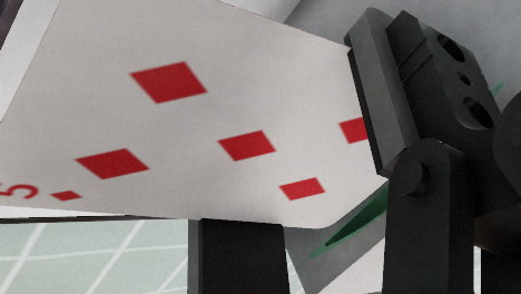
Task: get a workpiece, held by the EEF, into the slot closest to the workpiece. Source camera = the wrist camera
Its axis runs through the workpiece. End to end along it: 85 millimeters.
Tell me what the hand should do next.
Tilt the workpiece's back end 5° down in the image and 4° toward the camera, pivoting on its leading end. Shift the workpiece 4.4 mm down in the image. Then slide it straight in.
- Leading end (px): [394, 169]
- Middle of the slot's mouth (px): [399, 188]
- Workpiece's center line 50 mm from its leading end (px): [214, 136]
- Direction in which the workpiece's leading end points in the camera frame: [0.71, 0.13, 0.69]
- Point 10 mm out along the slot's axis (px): [372, 187]
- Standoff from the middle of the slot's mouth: 1.4 mm
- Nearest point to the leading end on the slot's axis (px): [395, 188]
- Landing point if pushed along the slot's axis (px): [398, 169]
